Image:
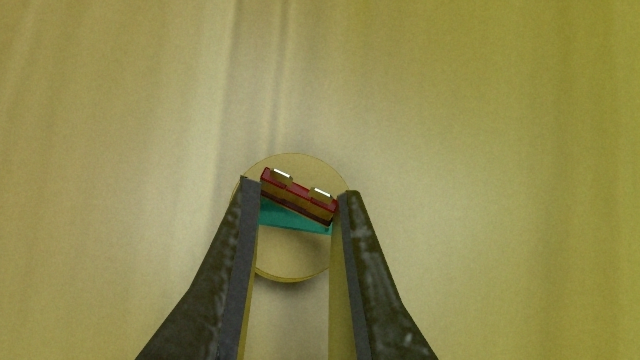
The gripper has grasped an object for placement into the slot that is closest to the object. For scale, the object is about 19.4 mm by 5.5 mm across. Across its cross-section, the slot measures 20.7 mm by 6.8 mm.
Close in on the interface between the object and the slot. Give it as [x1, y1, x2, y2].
[200, 140, 370, 310]
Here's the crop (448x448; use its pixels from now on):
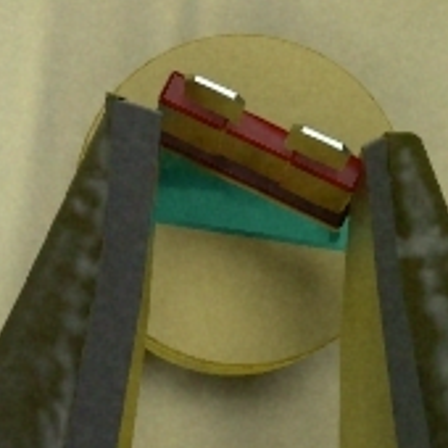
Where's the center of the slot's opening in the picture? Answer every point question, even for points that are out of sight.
[243, 196]
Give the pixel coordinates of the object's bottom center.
[253, 160]
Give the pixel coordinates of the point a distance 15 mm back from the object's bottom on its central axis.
[265, 124]
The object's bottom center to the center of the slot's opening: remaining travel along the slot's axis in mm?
Hard to tell from nearly end-on: probably 19 to 38 mm. A look from the side would settle it.
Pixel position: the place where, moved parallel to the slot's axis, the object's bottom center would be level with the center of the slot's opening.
[238, 196]
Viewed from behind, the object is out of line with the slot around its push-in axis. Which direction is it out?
Clockwise
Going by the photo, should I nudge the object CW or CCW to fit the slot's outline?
Nudge it 17° CCW.
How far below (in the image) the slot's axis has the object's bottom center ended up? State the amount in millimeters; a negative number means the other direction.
0.0
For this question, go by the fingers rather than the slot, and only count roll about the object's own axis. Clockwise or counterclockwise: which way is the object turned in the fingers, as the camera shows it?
clockwise
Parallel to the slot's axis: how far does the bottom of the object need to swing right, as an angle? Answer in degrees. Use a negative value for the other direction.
0
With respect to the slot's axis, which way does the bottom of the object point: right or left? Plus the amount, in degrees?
0 degrees
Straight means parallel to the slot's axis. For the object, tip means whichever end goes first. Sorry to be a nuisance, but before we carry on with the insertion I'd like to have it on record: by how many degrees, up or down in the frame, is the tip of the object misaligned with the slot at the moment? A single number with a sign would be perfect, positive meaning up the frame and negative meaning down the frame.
-2°
